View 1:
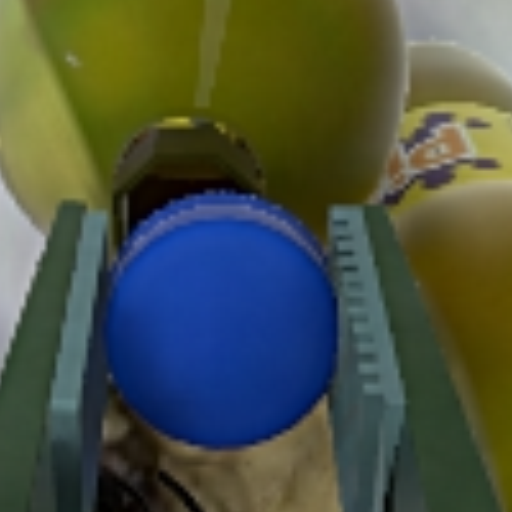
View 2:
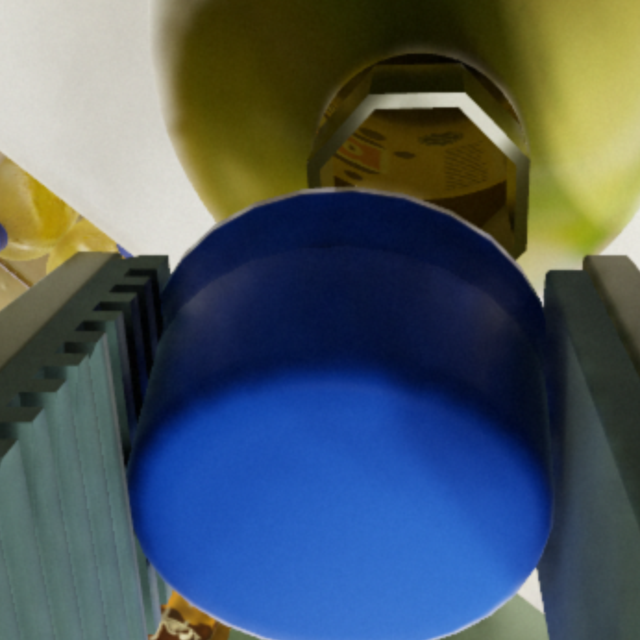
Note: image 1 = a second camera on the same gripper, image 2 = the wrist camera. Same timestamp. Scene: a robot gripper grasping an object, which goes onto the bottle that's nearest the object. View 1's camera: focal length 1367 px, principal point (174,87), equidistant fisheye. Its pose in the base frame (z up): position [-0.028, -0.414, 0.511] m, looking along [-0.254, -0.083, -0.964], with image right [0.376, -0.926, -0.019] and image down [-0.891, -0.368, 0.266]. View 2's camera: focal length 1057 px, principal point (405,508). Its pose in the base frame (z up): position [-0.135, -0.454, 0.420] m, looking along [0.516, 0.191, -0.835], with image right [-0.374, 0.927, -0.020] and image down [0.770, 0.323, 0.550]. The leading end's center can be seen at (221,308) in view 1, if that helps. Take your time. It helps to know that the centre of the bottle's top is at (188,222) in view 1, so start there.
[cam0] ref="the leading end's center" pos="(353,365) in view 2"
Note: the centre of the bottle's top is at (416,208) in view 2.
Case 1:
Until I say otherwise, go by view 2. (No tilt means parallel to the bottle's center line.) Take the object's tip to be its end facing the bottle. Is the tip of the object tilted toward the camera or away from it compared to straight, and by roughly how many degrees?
Toward the camera, 13°

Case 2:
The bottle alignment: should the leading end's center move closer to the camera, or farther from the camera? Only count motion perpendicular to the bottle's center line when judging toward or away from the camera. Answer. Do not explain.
Closer

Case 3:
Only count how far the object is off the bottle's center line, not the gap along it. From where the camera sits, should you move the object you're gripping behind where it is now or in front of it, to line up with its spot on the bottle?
In front

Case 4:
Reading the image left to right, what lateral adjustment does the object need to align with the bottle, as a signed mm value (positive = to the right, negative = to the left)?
+4.6 mm

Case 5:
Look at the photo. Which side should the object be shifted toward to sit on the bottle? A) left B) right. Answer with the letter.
B

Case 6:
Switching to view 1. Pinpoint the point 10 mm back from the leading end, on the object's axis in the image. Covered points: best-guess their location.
(222,324)

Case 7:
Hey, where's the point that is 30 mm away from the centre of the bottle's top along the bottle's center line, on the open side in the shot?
(186,300)

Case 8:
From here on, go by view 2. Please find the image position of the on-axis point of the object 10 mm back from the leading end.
(346,451)

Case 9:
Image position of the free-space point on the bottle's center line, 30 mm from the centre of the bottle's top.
(413,320)

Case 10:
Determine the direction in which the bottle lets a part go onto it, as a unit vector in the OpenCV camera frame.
[0.02, -0.55, 0.83]

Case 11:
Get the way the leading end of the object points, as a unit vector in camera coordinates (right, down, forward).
[0.02, -0.73, 0.69]

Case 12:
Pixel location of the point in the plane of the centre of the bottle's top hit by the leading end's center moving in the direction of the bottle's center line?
(373,221)

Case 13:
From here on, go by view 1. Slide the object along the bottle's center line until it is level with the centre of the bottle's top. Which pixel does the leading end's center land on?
(218,214)

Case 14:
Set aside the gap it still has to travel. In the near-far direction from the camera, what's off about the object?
It's too near the camera.
